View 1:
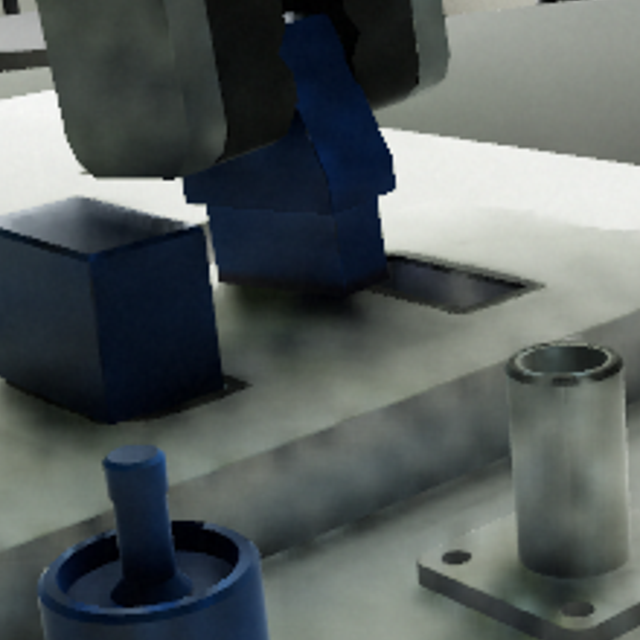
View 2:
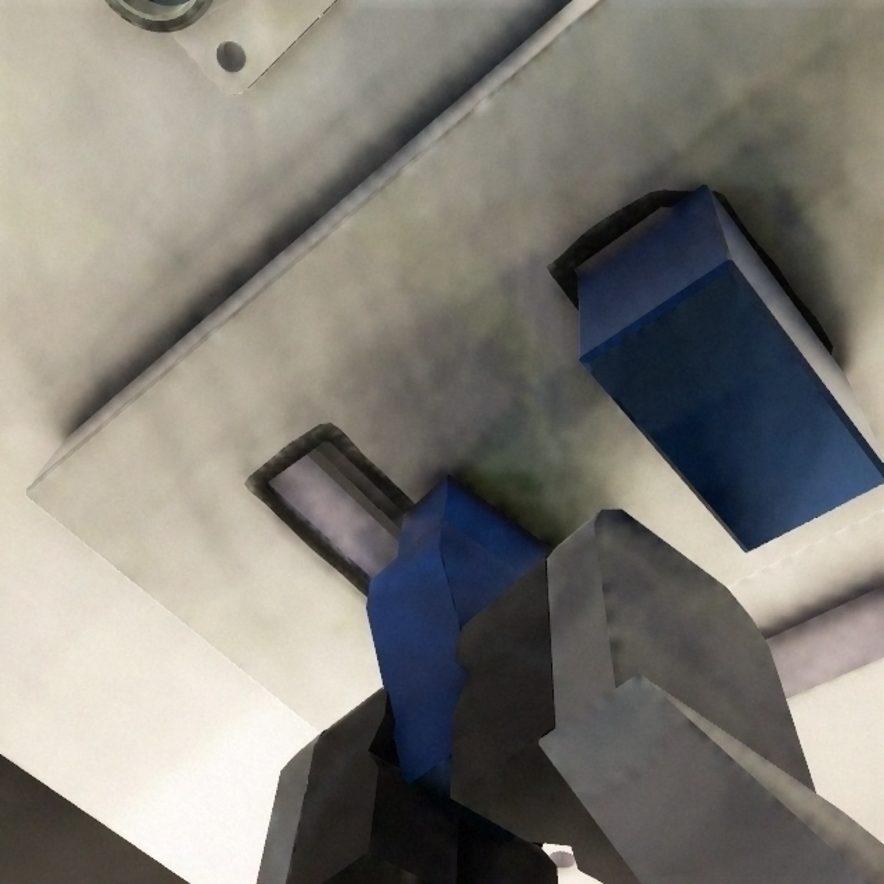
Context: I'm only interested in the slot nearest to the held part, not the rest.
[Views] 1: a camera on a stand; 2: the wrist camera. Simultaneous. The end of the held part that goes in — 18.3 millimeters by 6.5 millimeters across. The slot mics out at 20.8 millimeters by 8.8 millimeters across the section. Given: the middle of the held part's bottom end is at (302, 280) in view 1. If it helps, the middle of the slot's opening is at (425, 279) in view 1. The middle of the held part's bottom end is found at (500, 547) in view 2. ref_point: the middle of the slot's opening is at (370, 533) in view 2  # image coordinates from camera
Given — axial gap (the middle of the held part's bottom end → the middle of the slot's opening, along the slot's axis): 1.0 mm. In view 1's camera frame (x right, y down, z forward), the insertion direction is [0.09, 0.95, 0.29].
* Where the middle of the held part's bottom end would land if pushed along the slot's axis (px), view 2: (500, 541)
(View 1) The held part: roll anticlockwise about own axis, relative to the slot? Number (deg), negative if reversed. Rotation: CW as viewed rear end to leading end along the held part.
9
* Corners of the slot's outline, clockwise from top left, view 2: (262, 485), (327, 438), (474, 580), (408, 618)
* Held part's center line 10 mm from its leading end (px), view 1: (286, 185)
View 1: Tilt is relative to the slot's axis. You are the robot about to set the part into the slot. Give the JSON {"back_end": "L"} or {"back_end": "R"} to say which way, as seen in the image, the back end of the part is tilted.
{"back_end": "L"}
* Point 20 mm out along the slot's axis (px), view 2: (325, 693)
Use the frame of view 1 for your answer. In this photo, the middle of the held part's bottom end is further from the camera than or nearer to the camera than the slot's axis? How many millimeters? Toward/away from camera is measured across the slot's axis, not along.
Further, 0.4 mm
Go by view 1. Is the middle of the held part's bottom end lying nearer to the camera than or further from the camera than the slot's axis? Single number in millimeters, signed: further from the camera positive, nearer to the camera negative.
0.4
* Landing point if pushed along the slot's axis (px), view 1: (303, 289)
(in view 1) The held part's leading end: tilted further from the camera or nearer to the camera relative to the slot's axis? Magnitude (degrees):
Nearer, 1°
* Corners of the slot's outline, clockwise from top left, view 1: (328, 273), (393, 253), (529, 285), (463, 308)
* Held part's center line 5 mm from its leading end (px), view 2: (499, 584)
